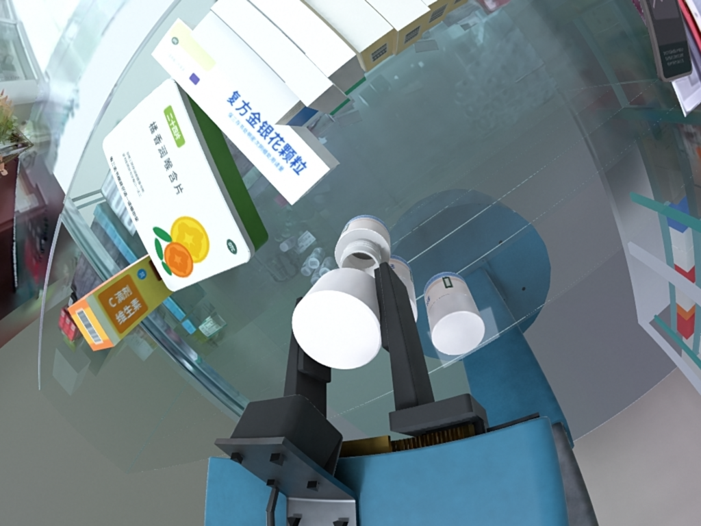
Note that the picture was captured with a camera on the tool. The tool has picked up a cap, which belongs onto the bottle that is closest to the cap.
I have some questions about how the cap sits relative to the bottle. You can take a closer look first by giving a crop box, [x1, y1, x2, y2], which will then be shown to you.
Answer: [280, 190, 450, 360]
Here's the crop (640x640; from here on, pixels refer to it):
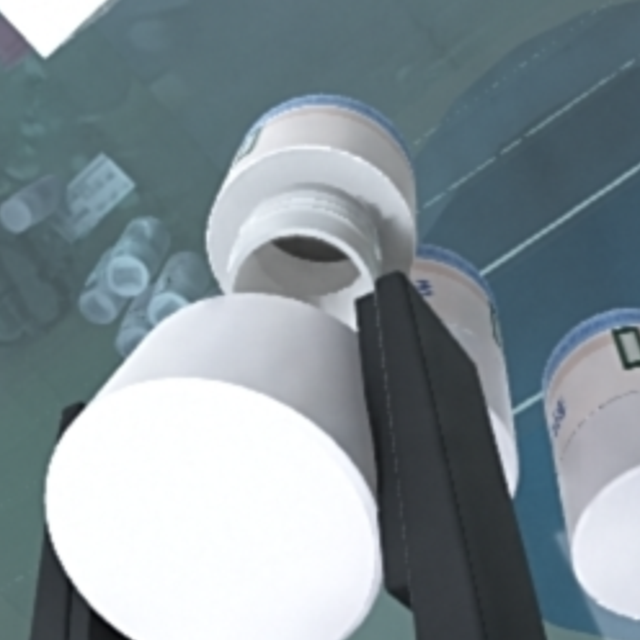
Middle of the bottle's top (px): [299, 297]
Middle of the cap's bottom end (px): [263, 433]
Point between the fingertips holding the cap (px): [265, 391]
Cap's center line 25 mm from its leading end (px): [210, 534]
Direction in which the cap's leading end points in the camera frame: [0.24, -0.34, 0.91]
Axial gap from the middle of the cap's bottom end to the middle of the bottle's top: 5.03 cm
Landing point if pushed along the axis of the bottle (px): [299, 280]

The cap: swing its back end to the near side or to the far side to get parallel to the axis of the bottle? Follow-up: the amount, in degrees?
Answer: Far side, 2°

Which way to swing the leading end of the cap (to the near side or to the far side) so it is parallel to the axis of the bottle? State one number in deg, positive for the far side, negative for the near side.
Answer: -2

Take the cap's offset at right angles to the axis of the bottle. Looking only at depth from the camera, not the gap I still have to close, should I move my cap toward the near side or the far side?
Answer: Toward the far side.

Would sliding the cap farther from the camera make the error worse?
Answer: No

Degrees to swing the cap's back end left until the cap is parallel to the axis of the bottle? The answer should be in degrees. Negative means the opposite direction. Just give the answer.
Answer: -8

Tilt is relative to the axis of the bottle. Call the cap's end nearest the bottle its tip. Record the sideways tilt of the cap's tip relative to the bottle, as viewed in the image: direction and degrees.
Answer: Right, 8°
